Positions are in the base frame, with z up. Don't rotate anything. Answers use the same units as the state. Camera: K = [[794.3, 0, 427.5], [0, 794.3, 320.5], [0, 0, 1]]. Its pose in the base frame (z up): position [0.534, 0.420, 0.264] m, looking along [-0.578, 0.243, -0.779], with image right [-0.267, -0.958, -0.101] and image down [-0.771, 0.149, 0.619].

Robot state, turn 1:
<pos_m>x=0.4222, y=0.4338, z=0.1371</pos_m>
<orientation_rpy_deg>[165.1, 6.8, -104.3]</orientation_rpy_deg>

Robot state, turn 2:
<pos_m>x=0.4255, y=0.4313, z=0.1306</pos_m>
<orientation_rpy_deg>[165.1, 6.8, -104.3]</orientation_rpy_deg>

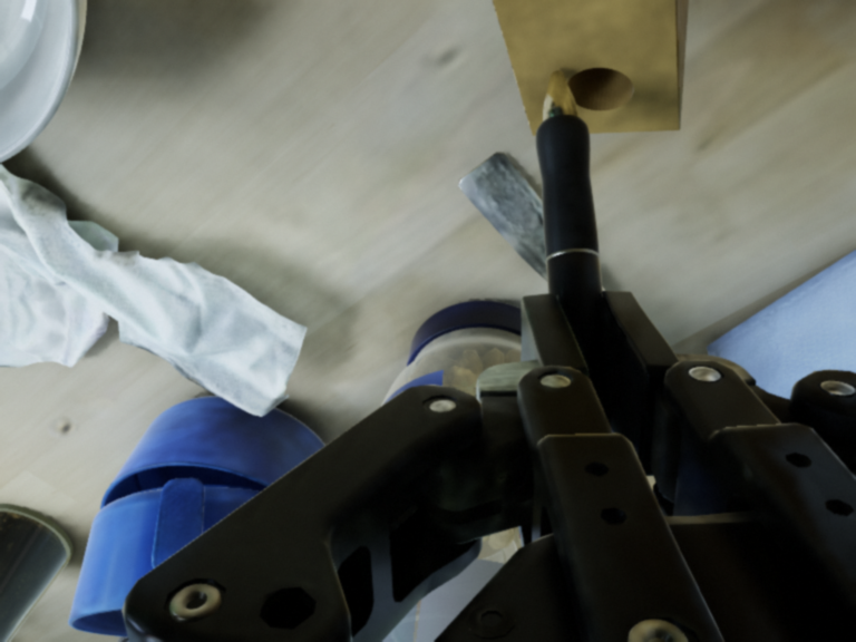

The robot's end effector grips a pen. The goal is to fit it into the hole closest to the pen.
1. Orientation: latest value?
[165.1, 6.8, -104.3]

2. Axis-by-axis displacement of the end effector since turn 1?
x=0.0033, y=-0.0025, z=-0.0065

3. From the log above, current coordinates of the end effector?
x=0.4255, y=0.4313, z=0.1306
